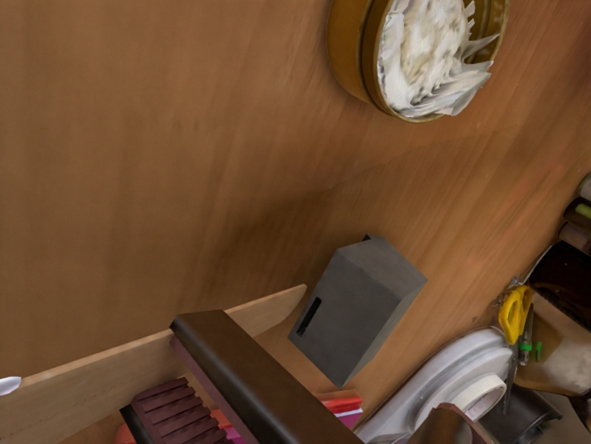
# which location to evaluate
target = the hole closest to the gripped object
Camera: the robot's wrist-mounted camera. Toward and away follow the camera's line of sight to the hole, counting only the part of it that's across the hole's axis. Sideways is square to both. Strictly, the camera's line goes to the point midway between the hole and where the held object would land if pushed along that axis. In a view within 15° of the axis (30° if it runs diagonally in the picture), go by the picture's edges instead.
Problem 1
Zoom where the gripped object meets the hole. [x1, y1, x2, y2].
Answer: [150, 180, 370, 400]
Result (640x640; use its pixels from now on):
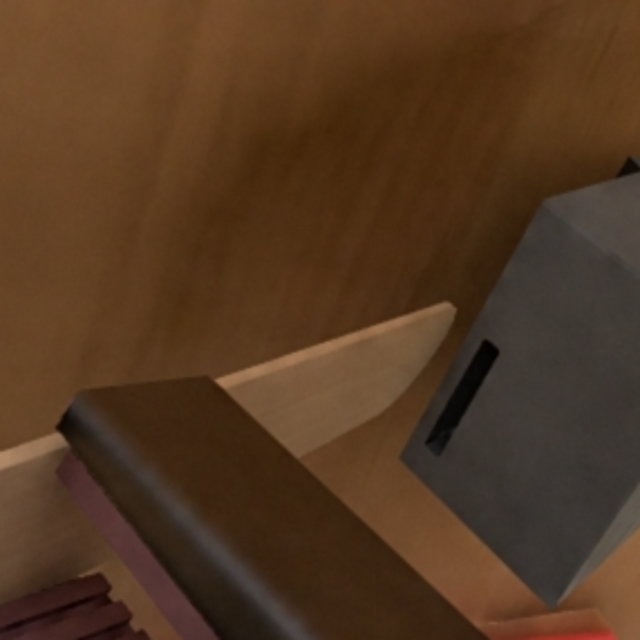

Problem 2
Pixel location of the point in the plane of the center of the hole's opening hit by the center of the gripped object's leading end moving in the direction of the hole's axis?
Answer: (437, 347)

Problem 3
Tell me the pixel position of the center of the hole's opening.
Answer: (461, 399)

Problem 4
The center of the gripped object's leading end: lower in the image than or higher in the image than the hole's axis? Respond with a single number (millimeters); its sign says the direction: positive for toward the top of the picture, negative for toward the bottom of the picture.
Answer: 11

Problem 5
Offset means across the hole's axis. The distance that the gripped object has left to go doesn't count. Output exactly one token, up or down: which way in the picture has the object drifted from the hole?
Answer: up

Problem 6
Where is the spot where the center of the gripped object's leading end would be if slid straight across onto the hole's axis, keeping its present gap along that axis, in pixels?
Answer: (455, 402)

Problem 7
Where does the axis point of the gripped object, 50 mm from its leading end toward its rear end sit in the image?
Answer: (322, 398)

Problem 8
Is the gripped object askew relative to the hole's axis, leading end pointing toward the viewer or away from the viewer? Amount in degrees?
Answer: Away, 17 degrees

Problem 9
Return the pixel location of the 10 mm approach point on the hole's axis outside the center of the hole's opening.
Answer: (432, 414)

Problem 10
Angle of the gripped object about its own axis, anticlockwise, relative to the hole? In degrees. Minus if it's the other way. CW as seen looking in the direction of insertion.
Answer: -1

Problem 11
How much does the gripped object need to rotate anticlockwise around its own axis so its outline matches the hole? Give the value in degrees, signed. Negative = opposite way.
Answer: 1

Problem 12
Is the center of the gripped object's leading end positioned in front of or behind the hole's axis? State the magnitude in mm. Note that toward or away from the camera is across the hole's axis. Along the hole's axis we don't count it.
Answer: 0 mm

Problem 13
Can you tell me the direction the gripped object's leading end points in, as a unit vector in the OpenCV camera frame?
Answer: [0.34, 0.05, 0.94]

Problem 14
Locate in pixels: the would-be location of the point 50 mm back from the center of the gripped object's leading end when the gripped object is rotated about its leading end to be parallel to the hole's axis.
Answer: (252, 429)

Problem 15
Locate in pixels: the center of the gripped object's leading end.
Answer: (431, 350)
